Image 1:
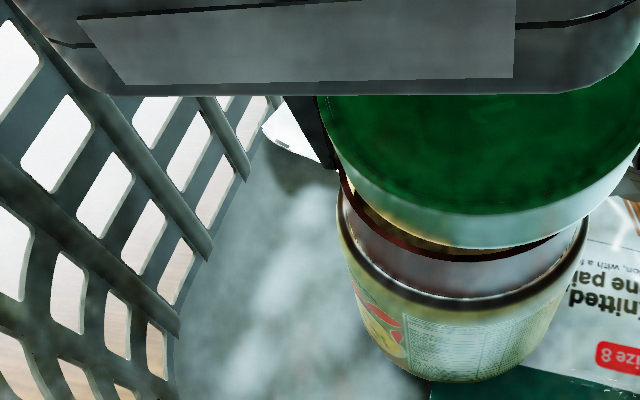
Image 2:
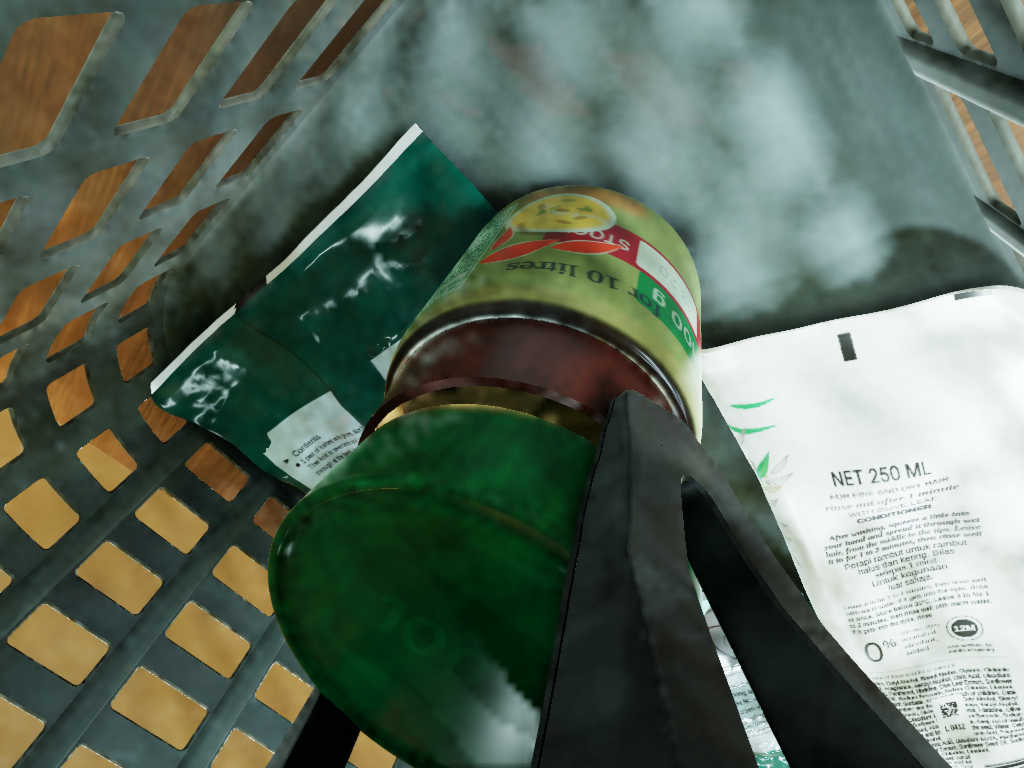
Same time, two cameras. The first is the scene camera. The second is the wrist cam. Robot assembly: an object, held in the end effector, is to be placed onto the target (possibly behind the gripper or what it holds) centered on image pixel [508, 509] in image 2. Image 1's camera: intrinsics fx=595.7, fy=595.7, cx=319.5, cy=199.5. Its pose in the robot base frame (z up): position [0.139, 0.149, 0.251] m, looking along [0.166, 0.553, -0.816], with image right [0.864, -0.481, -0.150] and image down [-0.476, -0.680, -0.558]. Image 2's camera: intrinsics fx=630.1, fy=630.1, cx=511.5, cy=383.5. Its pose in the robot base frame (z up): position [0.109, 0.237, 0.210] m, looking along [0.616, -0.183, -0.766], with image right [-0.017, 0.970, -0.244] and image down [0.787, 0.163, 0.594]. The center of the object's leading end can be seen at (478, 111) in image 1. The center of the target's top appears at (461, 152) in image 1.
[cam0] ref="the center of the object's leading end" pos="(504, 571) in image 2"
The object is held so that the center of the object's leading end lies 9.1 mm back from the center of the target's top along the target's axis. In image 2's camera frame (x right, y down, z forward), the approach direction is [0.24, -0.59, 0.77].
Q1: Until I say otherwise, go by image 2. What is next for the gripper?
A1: Swing the object's tail end 8 deg right and 7 deg away from the camera, pivoting on its leading end. Move the object 2.6 mm left and 5.0 mm toward the camera. Then push it straight on.
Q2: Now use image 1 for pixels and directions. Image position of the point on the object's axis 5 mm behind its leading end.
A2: (478, 99)
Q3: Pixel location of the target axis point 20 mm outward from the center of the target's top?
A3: (465, 92)
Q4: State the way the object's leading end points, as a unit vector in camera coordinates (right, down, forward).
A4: [0.23, 0.40, 0.89]
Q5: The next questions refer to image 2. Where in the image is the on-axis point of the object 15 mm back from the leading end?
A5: (470, 638)
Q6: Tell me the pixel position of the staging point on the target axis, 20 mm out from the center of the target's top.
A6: (476, 605)
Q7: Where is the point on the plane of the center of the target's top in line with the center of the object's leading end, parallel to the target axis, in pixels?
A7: (516, 530)
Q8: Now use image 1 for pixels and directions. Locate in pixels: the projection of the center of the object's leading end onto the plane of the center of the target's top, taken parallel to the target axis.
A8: (475, 137)
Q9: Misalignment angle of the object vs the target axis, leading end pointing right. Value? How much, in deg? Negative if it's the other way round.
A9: 3
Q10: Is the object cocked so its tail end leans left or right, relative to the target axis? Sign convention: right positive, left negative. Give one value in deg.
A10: -3
